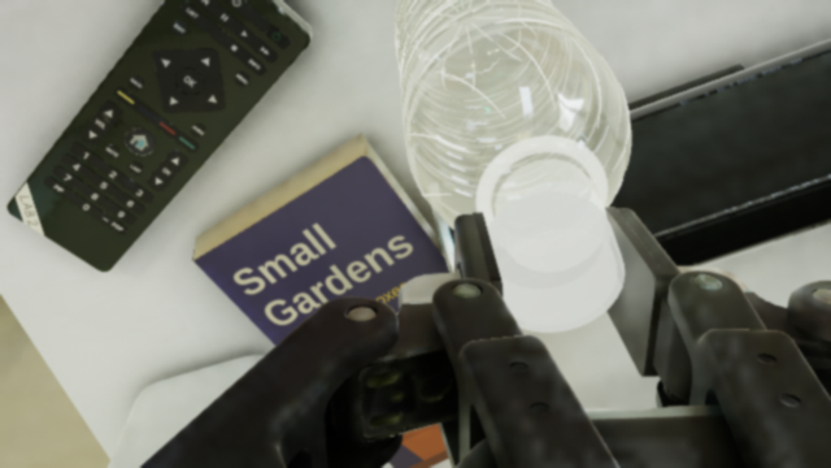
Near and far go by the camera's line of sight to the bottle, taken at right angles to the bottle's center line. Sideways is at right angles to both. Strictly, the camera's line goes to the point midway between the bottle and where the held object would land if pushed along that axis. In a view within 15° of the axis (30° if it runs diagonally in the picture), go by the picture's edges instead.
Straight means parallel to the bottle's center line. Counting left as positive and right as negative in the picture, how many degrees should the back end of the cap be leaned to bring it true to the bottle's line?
-4°
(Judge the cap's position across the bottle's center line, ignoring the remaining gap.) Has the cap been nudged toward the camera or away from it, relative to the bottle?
Away from it
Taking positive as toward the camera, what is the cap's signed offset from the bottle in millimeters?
-1.0 mm
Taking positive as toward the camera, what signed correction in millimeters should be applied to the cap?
+1.0 mm
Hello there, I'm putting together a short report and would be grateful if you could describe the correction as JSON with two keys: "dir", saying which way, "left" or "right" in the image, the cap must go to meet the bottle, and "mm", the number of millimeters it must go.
{"dir": "right", "mm": 3.2}
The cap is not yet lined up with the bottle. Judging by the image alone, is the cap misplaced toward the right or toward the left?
Toward the left
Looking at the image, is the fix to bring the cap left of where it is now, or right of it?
The fix is to bring it right.
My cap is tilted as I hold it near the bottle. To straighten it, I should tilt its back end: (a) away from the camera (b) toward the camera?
b
